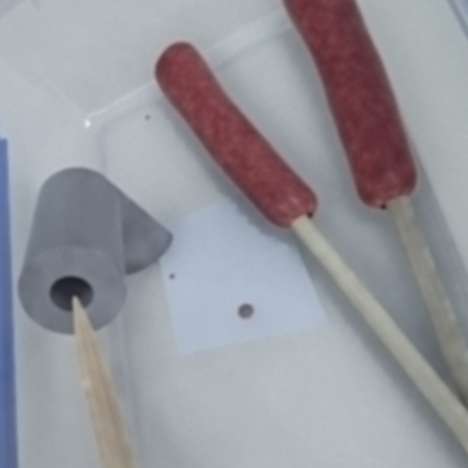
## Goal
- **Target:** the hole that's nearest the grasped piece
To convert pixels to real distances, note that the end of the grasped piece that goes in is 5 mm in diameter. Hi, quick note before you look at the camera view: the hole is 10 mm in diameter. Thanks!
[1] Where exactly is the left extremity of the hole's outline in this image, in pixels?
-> (49, 292)
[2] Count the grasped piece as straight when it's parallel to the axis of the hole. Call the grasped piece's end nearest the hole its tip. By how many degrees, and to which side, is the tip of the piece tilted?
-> 12° to the left
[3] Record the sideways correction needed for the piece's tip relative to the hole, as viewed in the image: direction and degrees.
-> Right, 12°
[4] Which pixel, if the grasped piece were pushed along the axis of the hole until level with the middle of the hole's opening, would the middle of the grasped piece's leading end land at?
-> (75, 277)
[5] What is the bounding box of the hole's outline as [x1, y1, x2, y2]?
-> [49, 275, 93, 311]
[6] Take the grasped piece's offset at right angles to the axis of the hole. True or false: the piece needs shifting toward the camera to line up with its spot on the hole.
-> False
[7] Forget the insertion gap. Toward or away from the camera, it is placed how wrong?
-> Too much toward the camera
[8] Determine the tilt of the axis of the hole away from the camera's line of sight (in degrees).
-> 36°
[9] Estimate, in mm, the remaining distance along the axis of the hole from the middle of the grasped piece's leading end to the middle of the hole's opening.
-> 7 mm
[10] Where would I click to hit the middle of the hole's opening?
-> (71, 294)
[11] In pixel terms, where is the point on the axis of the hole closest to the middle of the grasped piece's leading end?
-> (70, 313)
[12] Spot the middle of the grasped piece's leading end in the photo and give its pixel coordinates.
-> (74, 296)
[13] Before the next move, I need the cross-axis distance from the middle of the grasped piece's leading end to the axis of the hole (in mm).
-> 5 mm
